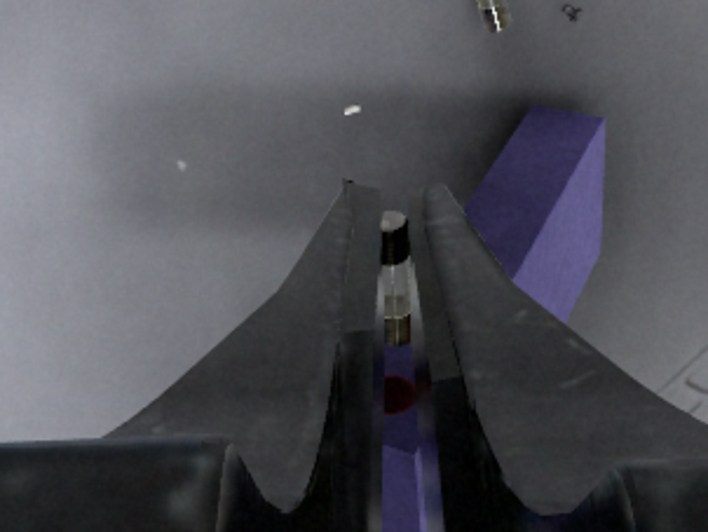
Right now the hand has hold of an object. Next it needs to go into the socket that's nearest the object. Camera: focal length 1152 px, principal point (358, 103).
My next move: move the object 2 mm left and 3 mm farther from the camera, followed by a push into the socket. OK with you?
Not yet. That move goes the wrong way. Move the object 2 mm left and 3 mm closer to the camera. Then guide it straight in.

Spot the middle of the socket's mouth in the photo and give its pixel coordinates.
(390, 394)

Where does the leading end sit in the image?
(396, 335)

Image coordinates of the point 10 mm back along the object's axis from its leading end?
(392, 278)

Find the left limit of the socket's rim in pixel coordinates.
(365, 396)

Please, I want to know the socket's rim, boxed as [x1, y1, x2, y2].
[366, 377, 414, 413]

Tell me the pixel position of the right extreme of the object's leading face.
(415, 334)

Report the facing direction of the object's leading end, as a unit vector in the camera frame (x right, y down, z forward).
[0.08, 0.85, 0.51]

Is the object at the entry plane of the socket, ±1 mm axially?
no

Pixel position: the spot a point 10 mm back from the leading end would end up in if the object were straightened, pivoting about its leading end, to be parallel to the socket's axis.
(392, 278)

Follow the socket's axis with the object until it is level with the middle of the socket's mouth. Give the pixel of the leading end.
(400, 377)
